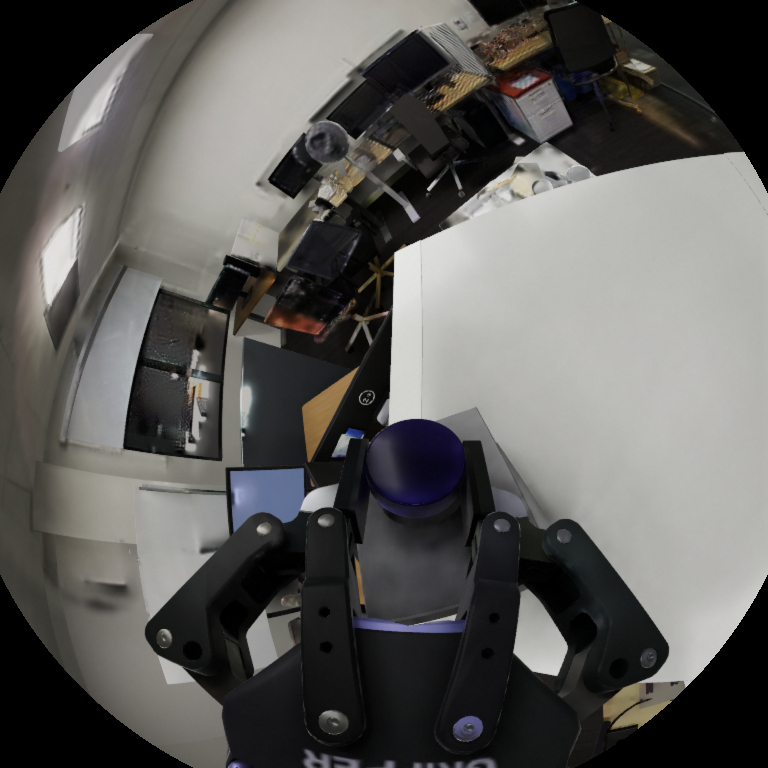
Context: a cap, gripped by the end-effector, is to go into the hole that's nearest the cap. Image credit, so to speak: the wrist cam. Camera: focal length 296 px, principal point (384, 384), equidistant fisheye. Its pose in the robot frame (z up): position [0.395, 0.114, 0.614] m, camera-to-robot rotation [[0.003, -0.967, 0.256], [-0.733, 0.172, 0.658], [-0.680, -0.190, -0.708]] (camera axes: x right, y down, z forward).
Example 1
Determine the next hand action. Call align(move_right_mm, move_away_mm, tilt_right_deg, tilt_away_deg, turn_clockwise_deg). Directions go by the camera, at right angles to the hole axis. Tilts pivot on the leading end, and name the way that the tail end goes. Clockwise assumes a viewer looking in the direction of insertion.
align(0.8, 0.0, -10, 9, 0)
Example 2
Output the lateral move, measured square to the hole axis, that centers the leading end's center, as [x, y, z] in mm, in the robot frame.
[0.3, -0.6, -0.5]
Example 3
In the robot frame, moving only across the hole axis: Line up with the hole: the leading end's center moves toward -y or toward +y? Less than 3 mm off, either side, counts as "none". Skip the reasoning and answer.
none
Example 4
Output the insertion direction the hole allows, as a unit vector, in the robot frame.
[-0.55, 0.33, -0.76]
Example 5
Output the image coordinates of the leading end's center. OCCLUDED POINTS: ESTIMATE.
(415, 474)
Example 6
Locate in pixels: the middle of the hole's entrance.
(420, 484)
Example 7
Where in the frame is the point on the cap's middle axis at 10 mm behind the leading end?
(415, 464)
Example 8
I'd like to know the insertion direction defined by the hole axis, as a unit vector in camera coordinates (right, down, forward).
[0.28, 0.74, 0.62]
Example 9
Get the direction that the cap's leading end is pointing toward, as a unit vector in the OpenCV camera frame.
[0.08, 0.69, 0.72]
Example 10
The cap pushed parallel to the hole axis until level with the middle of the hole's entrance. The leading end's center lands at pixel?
(419, 484)
